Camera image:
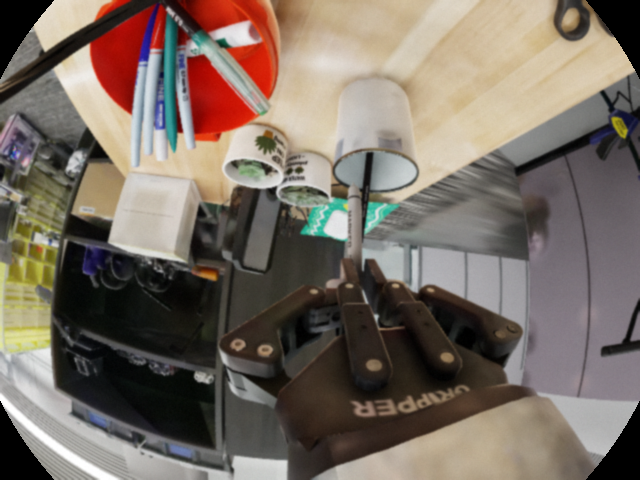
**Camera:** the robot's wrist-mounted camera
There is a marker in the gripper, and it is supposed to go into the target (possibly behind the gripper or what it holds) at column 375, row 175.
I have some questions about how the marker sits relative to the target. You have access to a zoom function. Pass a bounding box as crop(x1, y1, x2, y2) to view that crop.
crop(220, 70, 430, 280)
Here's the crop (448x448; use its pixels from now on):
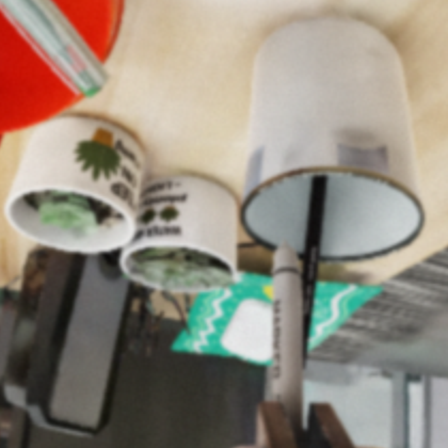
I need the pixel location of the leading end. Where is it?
(284, 238)
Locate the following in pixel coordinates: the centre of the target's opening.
(332, 224)
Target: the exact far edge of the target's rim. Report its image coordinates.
(328, 262)
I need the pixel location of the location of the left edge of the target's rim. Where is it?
(244, 223)
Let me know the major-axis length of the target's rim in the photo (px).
174
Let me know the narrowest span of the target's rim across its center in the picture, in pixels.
87
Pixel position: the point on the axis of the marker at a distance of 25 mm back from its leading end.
(286, 294)
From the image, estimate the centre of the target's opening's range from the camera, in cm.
21.3 cm
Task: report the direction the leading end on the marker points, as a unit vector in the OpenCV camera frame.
[0.03, -0.92, 0.39]
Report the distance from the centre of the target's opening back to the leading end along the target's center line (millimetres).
9.2
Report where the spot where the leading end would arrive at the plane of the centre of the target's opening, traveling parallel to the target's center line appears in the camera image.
(285, 218)
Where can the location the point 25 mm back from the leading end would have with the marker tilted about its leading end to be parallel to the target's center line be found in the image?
(282, 298)
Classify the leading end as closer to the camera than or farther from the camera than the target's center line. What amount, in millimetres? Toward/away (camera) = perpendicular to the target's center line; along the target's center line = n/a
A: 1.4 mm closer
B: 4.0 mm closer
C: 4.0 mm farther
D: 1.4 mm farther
B
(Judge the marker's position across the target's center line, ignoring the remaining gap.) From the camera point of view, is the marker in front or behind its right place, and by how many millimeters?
In front, 4.0 mm
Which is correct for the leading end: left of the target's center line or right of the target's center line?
Left
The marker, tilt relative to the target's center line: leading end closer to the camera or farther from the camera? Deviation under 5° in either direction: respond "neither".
Farther
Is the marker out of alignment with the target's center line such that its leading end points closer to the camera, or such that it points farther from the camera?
Farther
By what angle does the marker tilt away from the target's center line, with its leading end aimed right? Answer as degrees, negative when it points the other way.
-4.2
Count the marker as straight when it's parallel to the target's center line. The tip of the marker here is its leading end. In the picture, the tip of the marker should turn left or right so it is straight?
right
